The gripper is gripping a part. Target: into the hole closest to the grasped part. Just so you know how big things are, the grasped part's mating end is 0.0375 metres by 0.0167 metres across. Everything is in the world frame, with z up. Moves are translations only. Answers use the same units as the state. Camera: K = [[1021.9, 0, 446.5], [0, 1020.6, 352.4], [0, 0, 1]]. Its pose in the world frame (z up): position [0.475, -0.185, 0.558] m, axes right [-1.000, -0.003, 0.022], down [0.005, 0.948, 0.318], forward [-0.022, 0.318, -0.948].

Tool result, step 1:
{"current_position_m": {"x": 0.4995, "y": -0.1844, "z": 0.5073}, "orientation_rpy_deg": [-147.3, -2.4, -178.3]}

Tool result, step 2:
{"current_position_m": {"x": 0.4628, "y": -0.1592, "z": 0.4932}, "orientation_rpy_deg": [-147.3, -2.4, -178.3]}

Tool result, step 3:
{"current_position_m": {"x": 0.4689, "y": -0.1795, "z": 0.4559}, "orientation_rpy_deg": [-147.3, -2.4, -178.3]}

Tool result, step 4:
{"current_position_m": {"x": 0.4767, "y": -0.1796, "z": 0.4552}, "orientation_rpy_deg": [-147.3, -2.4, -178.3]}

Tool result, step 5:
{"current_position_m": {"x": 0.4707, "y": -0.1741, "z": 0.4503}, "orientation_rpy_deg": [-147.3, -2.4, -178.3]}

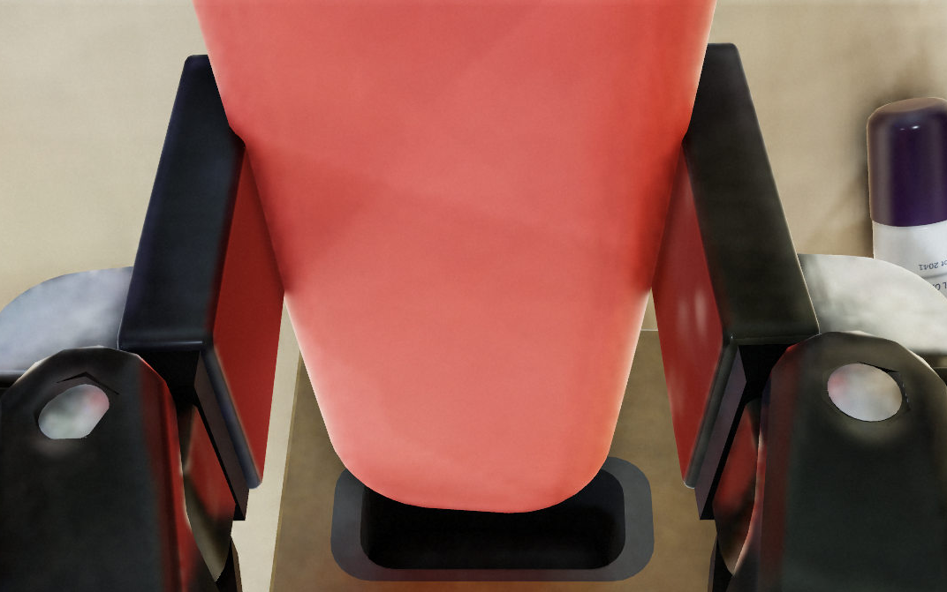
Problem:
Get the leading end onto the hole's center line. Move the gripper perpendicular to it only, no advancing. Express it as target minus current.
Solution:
{"x": -0.0032, "y": 0.0015, "z": 0.0027}
